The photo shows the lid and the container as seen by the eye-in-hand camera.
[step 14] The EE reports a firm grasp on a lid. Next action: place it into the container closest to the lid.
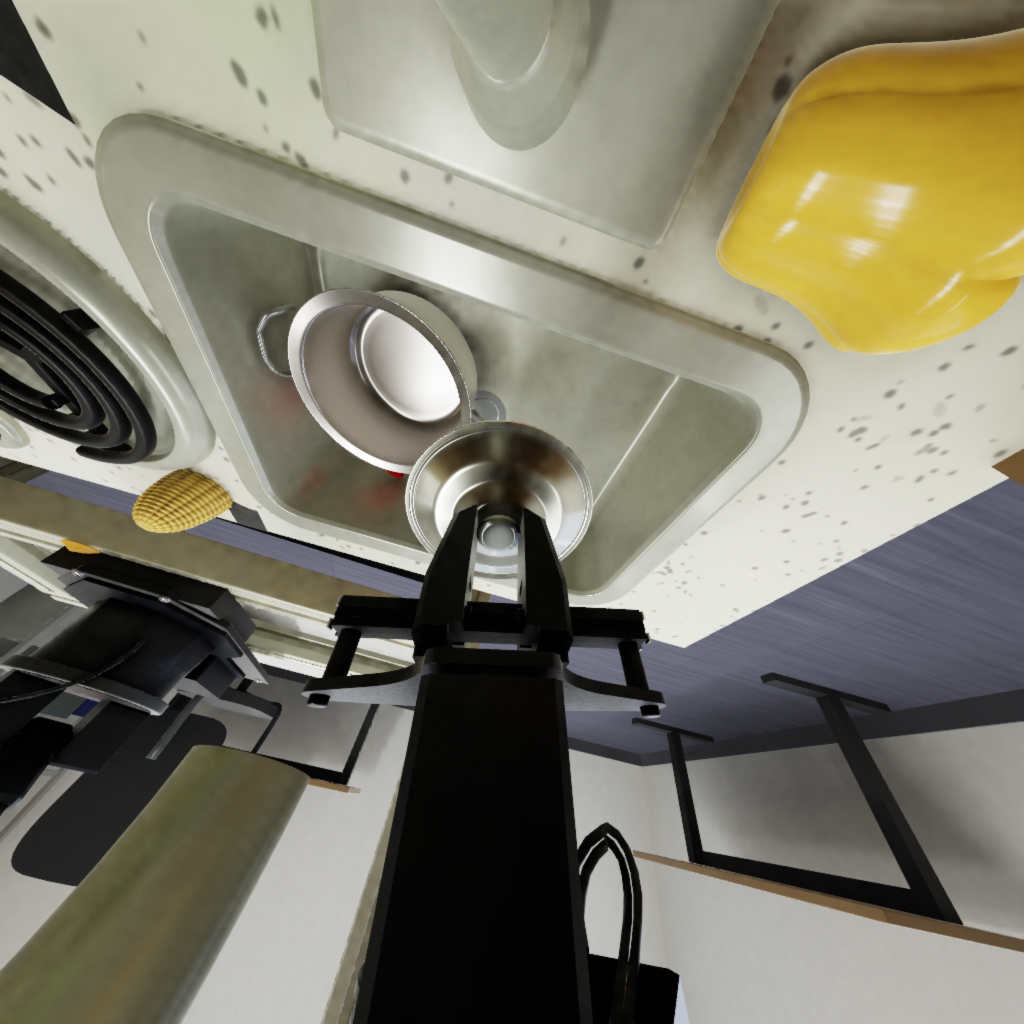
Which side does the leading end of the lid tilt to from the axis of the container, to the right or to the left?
left

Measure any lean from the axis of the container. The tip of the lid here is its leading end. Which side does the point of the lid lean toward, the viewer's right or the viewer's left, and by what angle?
The viewer's left, 5.0°

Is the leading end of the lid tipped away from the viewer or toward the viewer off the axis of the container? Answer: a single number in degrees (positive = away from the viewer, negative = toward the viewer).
12.9

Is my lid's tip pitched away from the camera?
Yes.
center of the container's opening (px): (454, 474)
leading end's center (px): (499, 511)
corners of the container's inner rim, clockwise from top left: (121, 173), (785, 409), (594, 601), (273, 509)
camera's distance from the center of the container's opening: 16.4 cm
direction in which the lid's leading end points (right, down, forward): [-0.01, -0.56, 0.83]
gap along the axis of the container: 20.5 mm
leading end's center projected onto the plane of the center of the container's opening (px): (506, 485)
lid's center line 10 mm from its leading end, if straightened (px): (495, 526)
